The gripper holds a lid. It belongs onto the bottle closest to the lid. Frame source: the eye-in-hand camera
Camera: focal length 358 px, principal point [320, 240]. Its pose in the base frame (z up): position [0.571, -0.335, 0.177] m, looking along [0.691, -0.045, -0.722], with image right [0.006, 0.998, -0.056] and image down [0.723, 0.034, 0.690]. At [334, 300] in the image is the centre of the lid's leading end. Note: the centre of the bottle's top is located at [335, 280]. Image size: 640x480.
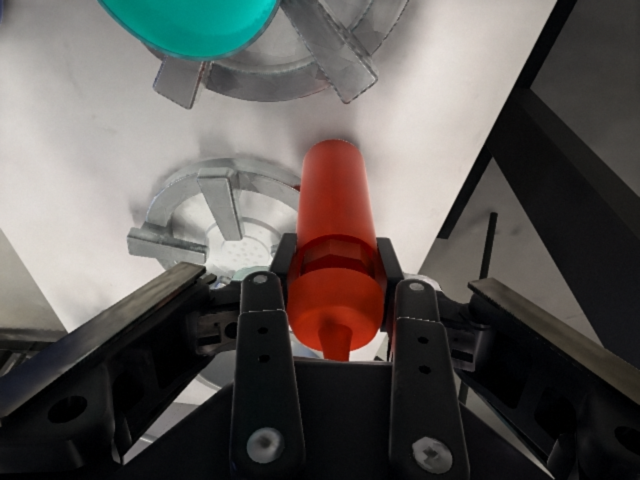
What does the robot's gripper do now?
It's lined up and straight, so guide it straight on.

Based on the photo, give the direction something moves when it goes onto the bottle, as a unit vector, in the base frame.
[0.00, 0.00, -1.00]

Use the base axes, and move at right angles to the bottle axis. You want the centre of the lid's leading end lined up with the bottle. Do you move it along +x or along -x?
+x

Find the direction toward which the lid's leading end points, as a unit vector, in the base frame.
[0.02, -0.02, -1.00]
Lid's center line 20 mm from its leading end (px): [334, 351]
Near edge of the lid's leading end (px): [335, 266]
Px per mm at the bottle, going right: 2.6
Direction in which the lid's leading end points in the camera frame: [0.04, -0.68, 0.74]
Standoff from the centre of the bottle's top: 10.6 mm
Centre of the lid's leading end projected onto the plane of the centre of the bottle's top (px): [335, 278]
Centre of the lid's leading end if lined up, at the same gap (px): [335, 303]
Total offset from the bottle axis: 1.6 mm
